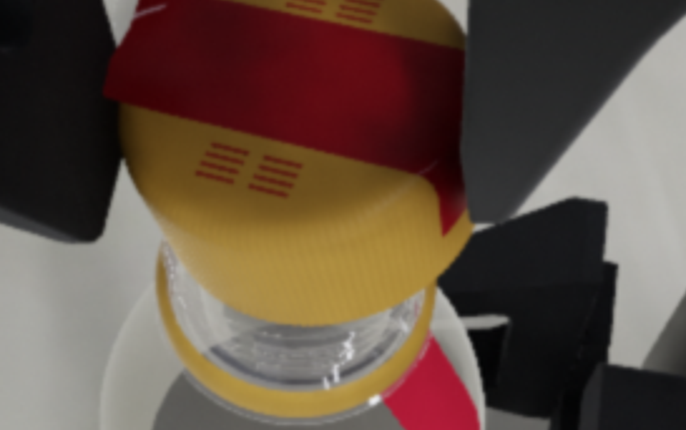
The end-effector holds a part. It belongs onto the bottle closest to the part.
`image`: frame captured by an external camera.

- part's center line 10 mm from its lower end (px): (301, 106)
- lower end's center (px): (323, 181)
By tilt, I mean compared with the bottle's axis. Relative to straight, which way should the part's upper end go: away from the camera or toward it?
Its upper end should go toward the camera.
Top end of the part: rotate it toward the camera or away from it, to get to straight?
Toward
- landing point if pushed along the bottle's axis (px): (321, 214)
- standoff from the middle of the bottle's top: 5.5 mm
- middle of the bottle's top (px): (299, 214)
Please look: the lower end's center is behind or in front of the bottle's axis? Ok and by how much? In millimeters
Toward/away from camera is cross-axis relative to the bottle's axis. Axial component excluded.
behind, 0.1 mm
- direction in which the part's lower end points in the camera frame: [0.07, 0.40, 0.91]
